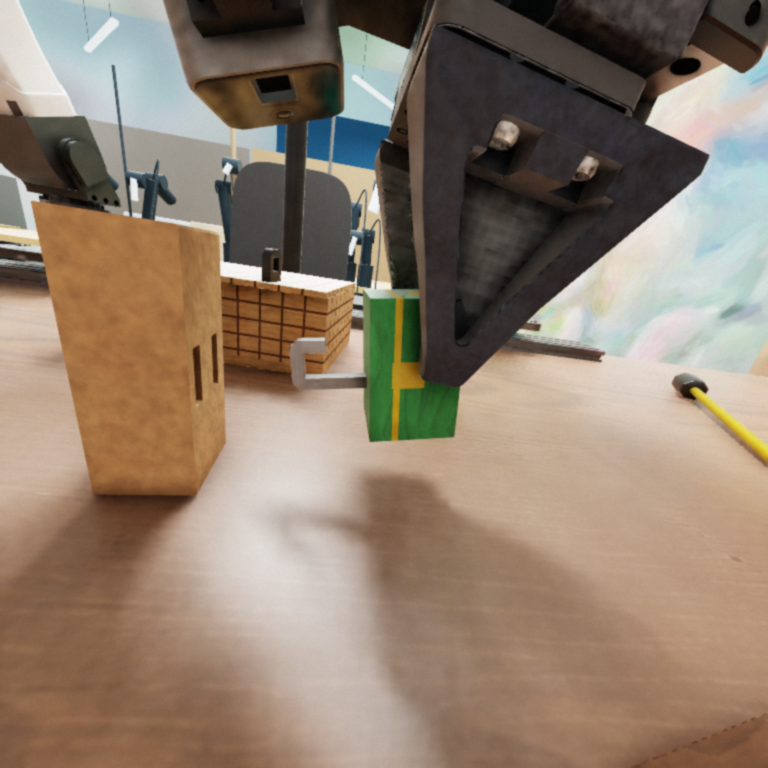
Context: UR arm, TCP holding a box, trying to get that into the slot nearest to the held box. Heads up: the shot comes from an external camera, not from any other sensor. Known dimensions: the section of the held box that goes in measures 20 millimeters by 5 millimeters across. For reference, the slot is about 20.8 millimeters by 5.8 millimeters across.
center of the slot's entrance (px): (215, 360)
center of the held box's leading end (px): (291, 364)
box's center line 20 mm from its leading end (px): (343, 363)
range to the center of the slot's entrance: 14.1 cm
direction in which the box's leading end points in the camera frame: [-0.99, 0.03, -0.13]
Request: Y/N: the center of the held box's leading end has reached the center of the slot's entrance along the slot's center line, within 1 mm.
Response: no
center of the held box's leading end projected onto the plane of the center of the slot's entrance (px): (209, 357)
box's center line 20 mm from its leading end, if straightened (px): (343, 369)
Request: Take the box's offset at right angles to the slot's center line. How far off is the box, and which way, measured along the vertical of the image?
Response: 1.0 mm toward the top
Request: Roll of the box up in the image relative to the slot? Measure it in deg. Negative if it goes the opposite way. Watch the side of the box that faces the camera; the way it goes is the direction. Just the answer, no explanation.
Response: 0
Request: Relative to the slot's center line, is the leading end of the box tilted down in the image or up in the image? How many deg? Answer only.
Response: 7° down
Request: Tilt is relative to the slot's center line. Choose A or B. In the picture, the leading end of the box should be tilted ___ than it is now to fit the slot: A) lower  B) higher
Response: B
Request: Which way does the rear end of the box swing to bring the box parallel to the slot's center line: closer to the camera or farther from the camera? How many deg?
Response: 4° farther
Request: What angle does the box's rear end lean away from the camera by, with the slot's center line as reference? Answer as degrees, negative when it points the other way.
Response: -4
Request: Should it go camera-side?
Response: No.
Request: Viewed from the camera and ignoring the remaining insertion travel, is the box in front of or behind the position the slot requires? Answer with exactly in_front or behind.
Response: in_front
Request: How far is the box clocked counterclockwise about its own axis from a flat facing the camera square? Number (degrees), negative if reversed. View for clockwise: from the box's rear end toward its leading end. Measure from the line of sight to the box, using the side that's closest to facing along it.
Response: 18
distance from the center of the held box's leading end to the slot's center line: 6.0 mm
